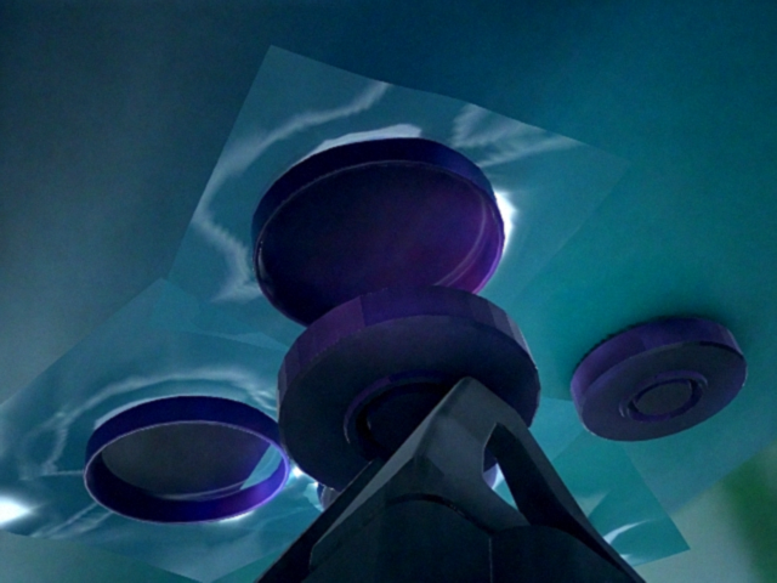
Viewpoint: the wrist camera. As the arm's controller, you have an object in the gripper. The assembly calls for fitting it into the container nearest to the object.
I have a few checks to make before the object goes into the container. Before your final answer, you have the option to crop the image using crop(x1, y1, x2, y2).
crop(200, 110, 610, 520)
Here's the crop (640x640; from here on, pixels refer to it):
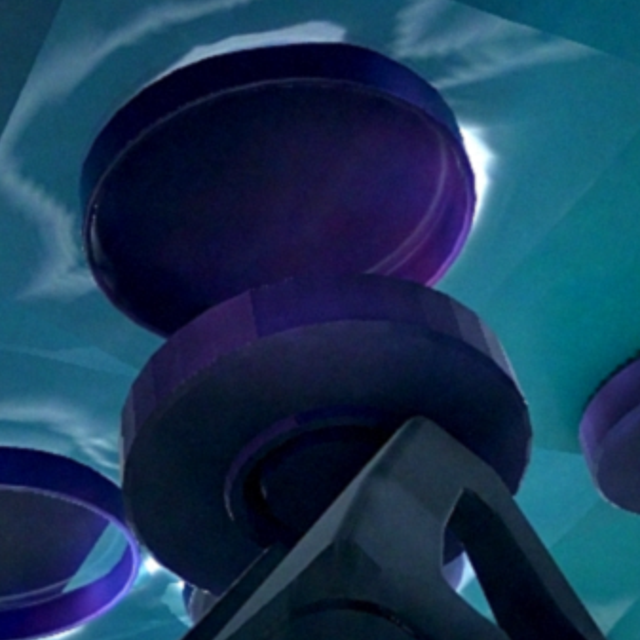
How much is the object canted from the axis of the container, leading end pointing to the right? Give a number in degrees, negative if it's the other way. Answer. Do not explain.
-2
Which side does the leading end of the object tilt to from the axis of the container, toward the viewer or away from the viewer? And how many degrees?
9° away
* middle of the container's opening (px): (282, 231)
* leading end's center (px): (317, 417)
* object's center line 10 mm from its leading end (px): (329, 470)
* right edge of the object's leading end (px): (508, 378)
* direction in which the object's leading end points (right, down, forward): [-0.15, -0.64, 0.76]
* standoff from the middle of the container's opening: 35.8 mm
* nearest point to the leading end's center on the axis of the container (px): (316, 418)
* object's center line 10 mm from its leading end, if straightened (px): (328, 478)
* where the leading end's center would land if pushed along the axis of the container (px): (282, 230)
